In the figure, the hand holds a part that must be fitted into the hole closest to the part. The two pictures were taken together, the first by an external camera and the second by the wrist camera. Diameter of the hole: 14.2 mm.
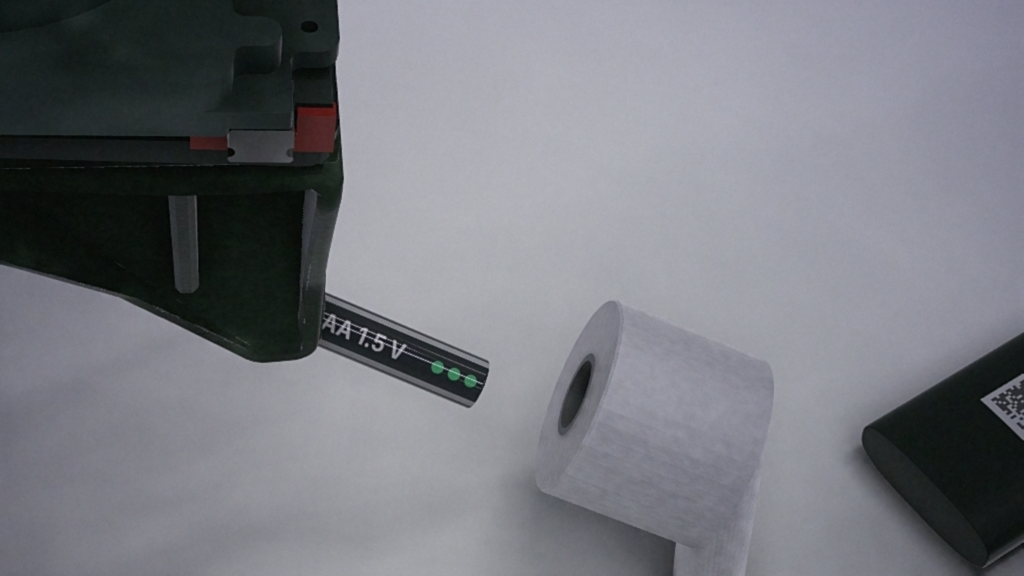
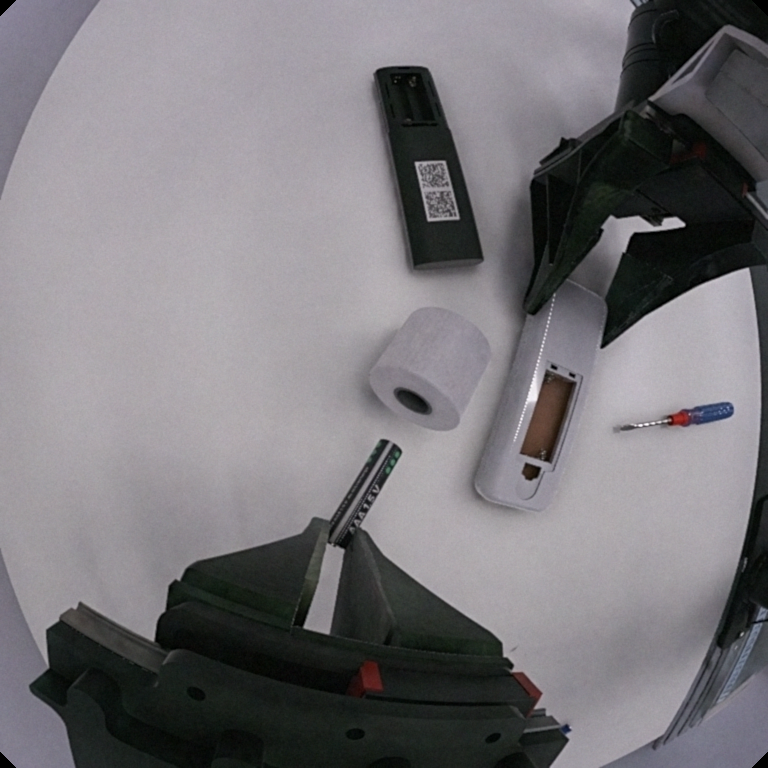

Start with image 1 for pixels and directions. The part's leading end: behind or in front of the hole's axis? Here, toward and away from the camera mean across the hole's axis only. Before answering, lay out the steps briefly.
Image 1: leading end at [480, 385], hole at [576, 394]
Image 2: leading end at [391, 445], hole at [412, 401]
Let g be the gap along the axis, d the offset away from image 1's camera, and s the offset downward in image 1
s ≈ 5.2 mm
In image 1 it looks 18.1 mm out along the axis: 0.97 g + 0.23 d = 18.1
In image 2 it looks 1.9 mm across the axis (right is positive): -0.72 d + 0.7 s = 1.9
Solving: g = 18.1 mm, d = 2.4 mm
=> behind
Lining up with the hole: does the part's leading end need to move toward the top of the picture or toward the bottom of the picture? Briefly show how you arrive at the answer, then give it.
Leading end at [480, 385], hole at [576, 394]
Gap along the axis ≈ 18.1 mm
Pushed straight in, it lands at [564, 417]
Its miss has a component of 26.3 px toward the bottom of the picture
Scale that way ≈ 5.09 px/mm
Offset = 26.3 / 5.09 = 5.2 mm
=> up
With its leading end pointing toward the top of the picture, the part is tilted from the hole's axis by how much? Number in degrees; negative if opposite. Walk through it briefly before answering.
Leading end at [480, 385]
30 mm back along its center line: [339, 326]
If it were straight, that would be at [337, 330]
The difference has a component of 4.0 px toward the top of the picture
At about 5.21 px/mm, that's 4.0 / 5.21 = 0.8 mm
Its tail end leans asin(0.8 / 30) = 2° that way, so its leading end points toward the bottom of the picture
=> -2
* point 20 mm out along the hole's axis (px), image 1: [482, 357]
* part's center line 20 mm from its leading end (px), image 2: [365, 489]
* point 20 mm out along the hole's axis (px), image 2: [386, 443]
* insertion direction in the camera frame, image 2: [0.50, -0.76, 0.41]
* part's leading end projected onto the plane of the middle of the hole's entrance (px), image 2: [413, 408]
